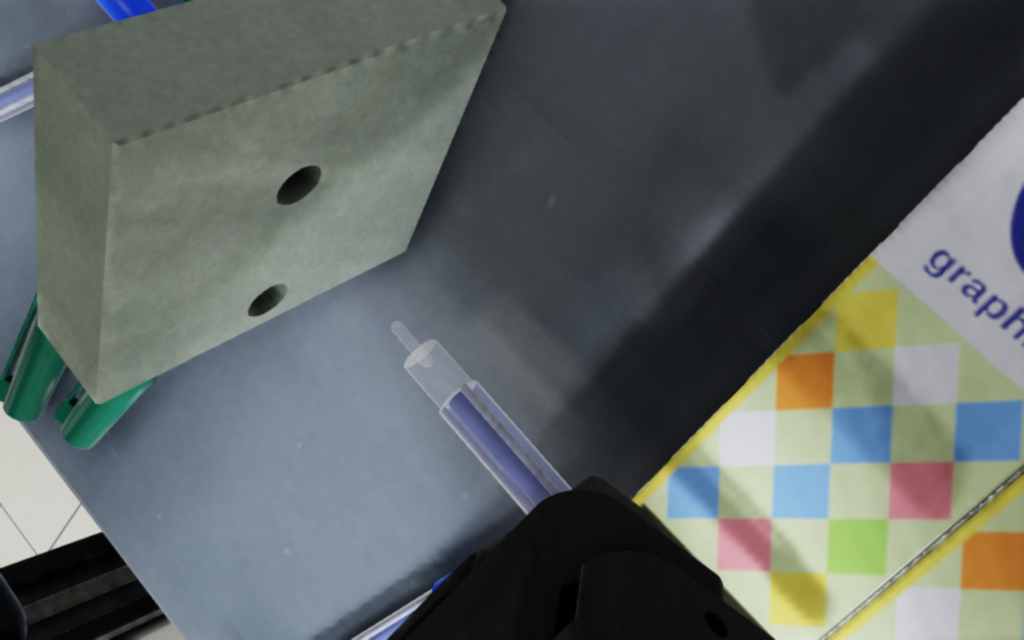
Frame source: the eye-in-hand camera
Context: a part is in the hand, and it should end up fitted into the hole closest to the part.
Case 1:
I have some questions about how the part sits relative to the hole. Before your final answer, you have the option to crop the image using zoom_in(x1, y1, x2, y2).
zoom_in(160, 130, 550, 520)
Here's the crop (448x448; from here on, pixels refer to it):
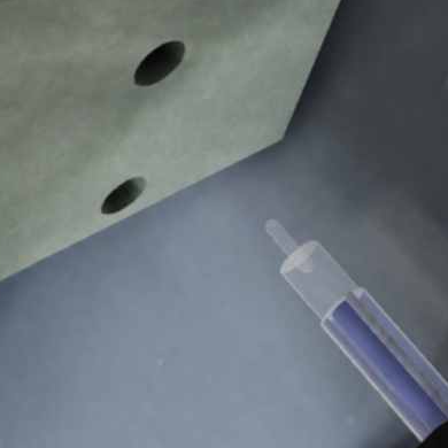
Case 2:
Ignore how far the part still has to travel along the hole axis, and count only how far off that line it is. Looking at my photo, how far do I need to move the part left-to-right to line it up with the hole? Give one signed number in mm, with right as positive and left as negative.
+3.4 mm
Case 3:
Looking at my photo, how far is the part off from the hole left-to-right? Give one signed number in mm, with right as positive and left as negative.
-3.4 mm
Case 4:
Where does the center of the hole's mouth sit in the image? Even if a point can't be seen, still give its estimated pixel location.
(159, 63)
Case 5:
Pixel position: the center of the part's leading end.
(268, 221)
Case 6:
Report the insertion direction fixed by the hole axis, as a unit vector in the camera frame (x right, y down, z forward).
[-0.65, -0.72, 0.25]
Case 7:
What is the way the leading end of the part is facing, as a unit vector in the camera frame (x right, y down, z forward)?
[-0.65, -0.71, 0.25]
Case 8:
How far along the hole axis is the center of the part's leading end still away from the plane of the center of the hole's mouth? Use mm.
33.5 mm
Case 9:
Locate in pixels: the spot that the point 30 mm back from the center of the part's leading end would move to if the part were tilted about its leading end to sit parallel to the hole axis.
(389, 362)
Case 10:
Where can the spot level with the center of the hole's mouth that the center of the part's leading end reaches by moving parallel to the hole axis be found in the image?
(144, 76)
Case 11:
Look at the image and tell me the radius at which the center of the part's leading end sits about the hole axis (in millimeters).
3.4 mm
